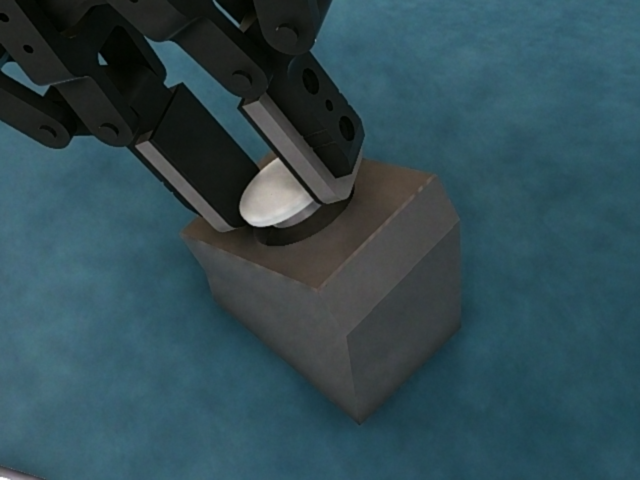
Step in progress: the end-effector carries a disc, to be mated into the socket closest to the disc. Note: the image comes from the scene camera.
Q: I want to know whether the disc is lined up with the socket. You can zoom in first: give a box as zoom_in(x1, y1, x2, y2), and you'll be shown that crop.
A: zoom_in(210, 120, 380, 290)
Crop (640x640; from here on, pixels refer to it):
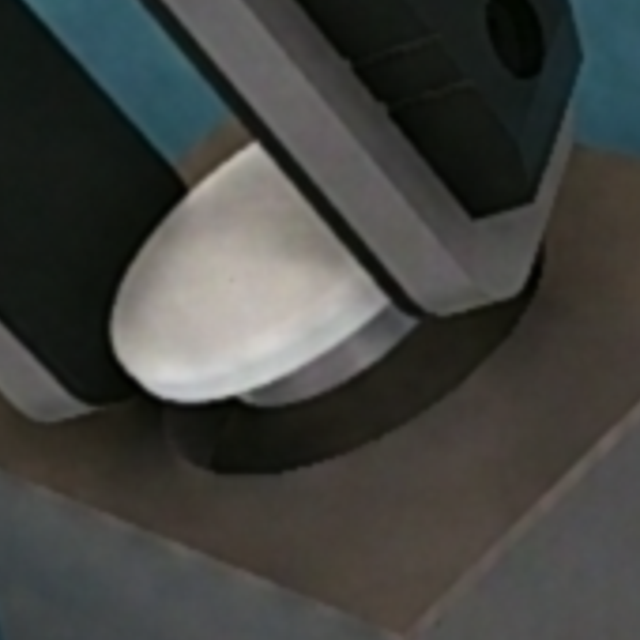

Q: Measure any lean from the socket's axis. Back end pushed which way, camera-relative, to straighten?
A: Toward the camera.

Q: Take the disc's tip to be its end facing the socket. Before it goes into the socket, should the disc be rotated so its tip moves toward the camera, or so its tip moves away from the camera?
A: It should be rotated so its tip moves away from the camera.

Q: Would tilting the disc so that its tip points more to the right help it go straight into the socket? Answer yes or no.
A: no

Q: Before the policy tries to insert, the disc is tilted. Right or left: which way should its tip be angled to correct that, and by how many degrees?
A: Left, 5 degrees

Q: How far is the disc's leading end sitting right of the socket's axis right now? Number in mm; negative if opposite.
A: 0.0
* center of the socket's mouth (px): (351, 328)
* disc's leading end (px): (340, 310)
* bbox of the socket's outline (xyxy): [164, 189, 544, 475]
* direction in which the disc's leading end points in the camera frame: [0.53, 0.70, 0.48]
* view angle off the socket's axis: 61°
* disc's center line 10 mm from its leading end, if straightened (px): (274, 204)
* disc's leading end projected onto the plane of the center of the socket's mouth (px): (350, 327)
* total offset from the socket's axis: 0.1 mm
